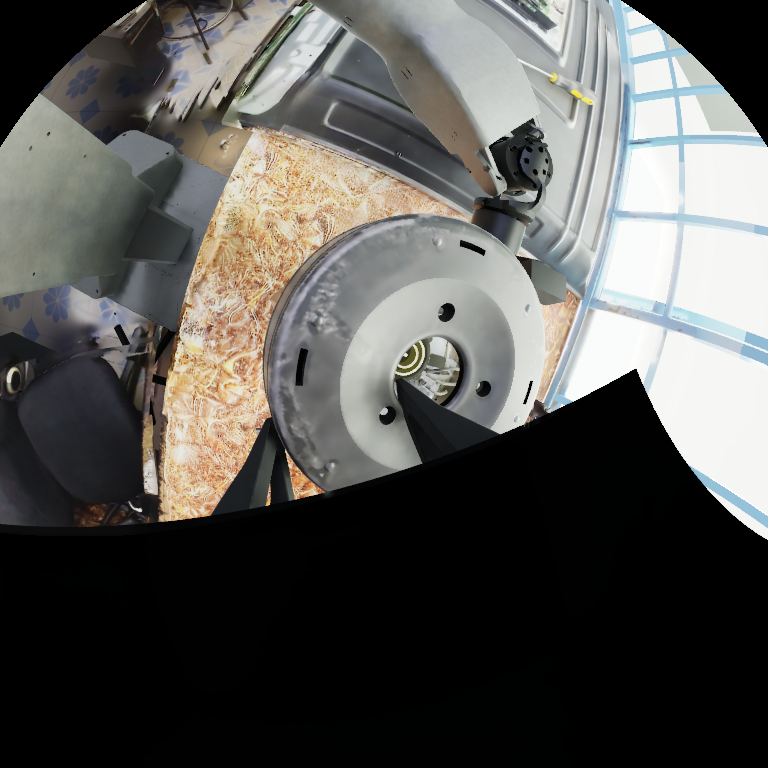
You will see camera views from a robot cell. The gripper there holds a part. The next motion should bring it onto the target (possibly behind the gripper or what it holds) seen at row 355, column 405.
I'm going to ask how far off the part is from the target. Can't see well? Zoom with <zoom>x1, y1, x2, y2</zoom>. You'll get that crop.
<zoom>160, 170, 620, 630</zoom>
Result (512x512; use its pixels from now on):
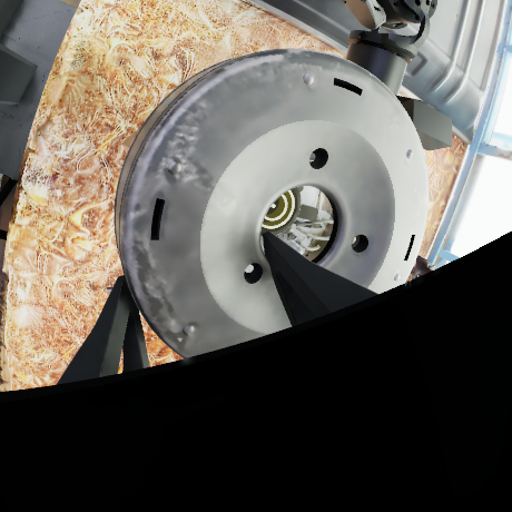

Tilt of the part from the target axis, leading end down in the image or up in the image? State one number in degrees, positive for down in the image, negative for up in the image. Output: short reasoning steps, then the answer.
Leading end at [280, 217]
30 mm back along its center line: [312, 236]
If it were straight, that would be at [312, 238]
The difference has a component of 1.3 px up in the image
At about 2.29 px/mm, that's 1.3 / 2.29 = 0.6 mm
Its back end leans asin(0.6 / 30) = 1° that way, so its leading end points down in the image
Answer: 1
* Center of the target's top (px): [273, 205]
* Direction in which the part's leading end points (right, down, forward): [-0.37, -0.32, 0.88]
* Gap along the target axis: 18.9 mm
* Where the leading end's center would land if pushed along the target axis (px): [264, 207]
